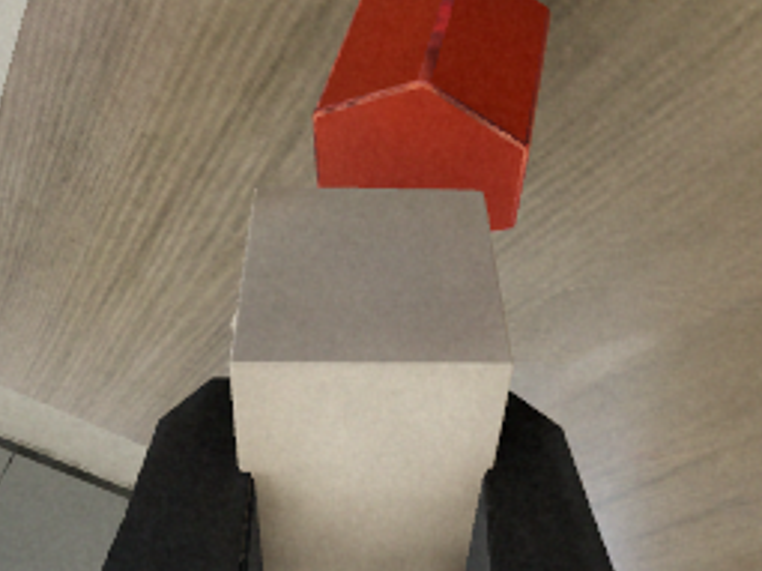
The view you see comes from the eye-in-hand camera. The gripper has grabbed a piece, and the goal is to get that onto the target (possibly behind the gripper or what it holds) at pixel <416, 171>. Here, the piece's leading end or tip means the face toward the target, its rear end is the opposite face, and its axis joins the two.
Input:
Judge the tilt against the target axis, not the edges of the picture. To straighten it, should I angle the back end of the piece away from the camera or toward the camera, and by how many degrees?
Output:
Away from the camera, 13 degrees
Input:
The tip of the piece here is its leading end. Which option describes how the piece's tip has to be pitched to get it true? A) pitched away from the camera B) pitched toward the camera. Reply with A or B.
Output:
B
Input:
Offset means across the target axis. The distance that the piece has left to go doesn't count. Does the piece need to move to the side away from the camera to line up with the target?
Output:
Yes
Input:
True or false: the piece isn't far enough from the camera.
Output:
True
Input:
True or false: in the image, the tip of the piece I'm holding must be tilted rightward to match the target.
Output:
True
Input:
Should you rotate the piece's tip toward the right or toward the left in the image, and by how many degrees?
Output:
Toward the right, 12°
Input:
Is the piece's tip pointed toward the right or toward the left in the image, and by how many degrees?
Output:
Toward the left, 12°
